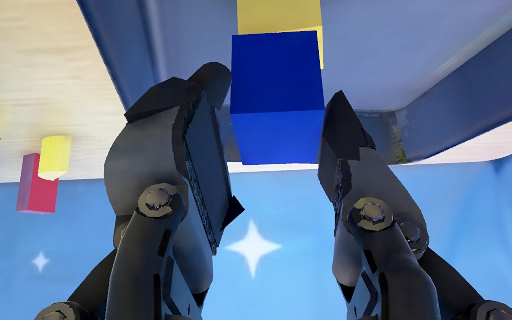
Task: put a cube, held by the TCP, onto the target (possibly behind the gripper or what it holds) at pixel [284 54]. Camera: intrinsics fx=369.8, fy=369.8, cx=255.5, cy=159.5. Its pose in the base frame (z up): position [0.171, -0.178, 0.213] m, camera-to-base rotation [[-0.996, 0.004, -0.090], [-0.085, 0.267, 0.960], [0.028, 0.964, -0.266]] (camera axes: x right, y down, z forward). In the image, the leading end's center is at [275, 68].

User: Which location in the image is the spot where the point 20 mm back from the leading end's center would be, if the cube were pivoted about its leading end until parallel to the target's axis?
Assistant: [277, 120]
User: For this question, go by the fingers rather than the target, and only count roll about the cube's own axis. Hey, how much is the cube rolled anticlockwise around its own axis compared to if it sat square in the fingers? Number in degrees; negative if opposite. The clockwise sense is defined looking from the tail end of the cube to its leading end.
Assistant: 0
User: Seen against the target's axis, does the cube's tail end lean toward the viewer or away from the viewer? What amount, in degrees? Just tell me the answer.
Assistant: 10° toward
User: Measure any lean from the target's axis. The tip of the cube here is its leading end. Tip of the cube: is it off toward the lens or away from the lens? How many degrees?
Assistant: Away from the lens, 10°
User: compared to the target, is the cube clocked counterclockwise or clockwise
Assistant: clockwise
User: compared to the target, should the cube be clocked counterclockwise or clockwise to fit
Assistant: counterclockwise
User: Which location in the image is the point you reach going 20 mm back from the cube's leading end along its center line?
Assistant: [277, 115]
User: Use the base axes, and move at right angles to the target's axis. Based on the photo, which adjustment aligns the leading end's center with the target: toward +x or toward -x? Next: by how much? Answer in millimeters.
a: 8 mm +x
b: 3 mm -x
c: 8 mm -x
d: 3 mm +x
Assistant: b
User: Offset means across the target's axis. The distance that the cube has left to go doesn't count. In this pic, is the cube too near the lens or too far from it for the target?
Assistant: Too far
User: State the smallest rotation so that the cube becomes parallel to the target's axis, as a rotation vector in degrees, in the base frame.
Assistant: [-10, -2, 0]
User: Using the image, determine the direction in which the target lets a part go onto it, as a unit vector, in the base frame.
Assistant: [0.00, 0.00, -1.00]
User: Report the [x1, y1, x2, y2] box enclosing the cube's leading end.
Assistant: [232, 30, 316, 98]
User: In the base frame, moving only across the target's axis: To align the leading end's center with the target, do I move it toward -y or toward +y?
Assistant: -y
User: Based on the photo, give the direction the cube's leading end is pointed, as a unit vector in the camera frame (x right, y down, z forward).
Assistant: [-0.01, -0.90, 0.43]
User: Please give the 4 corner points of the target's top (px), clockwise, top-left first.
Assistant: [237, 37], [322, 25], [323, 69], [253, 77]
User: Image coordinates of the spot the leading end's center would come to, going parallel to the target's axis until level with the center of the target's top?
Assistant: [274, 58]
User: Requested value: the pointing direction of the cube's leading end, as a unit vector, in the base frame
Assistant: [-0.03, 0.17, -0.98]
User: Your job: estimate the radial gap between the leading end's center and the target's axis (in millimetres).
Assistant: 4
